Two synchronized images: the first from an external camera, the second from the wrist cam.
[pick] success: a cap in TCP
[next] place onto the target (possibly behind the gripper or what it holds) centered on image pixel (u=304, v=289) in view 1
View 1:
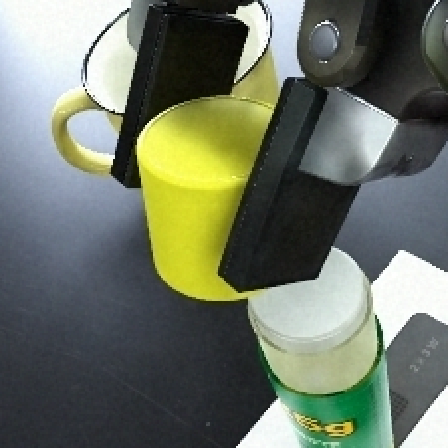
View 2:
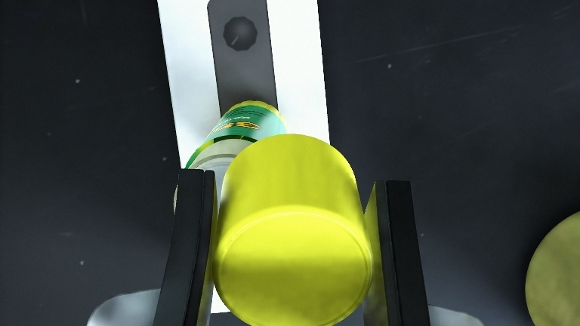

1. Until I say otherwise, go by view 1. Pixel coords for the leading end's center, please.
(223, 249)
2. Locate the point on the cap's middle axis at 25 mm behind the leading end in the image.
(216, 153)
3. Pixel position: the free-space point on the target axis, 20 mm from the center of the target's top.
(290, 235)
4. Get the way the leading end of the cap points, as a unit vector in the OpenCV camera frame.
[0.12, 0.71, 0.69]
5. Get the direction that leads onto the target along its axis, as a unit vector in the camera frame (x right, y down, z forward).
[0.31, 0.53, 0.78]
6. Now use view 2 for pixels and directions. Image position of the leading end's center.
(289, 194)
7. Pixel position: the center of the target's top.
(225, 212)
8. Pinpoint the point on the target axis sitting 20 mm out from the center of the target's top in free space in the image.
(215, 240)
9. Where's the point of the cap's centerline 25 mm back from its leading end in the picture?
(292, 262)
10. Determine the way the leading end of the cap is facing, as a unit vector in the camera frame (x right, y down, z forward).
[-0.03, -0.47, 0.88]
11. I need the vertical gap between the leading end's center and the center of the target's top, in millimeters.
9.0 mm
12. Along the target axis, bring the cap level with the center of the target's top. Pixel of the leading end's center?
(289, 184)
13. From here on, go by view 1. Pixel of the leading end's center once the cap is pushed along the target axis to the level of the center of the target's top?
(232, 271)
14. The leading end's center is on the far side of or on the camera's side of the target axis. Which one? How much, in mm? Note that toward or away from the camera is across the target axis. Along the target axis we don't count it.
Far side, 10.4 mm
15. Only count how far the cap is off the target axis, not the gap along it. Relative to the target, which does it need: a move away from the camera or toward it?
toward
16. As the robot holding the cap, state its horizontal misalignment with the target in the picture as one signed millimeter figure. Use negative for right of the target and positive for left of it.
+13.6 mm
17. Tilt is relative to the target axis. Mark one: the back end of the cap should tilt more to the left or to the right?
left
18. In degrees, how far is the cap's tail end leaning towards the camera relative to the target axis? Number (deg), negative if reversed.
-9
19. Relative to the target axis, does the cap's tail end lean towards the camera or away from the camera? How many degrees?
Away, 9°
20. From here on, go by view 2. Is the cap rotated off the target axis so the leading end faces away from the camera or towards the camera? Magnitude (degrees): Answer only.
Towards, 15°
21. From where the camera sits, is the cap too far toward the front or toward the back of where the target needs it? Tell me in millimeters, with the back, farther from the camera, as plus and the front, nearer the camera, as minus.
-10.1 mm
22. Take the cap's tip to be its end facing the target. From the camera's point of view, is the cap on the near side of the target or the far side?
The near side.
